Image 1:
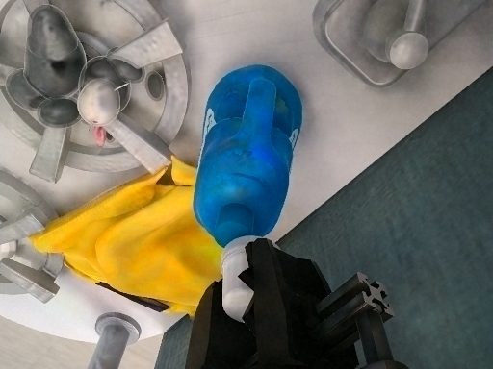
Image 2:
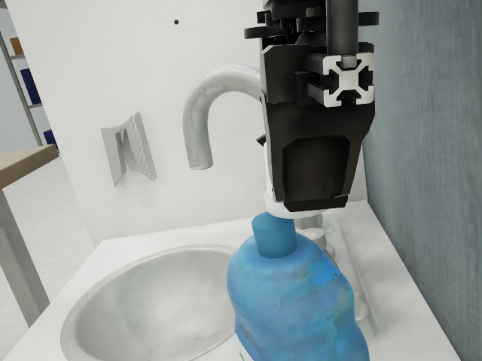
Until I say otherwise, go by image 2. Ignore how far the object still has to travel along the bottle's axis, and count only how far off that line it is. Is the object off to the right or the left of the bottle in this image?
The right
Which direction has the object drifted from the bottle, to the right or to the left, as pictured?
It has drifted to the right.
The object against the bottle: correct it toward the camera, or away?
away
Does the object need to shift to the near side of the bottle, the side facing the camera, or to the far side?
far
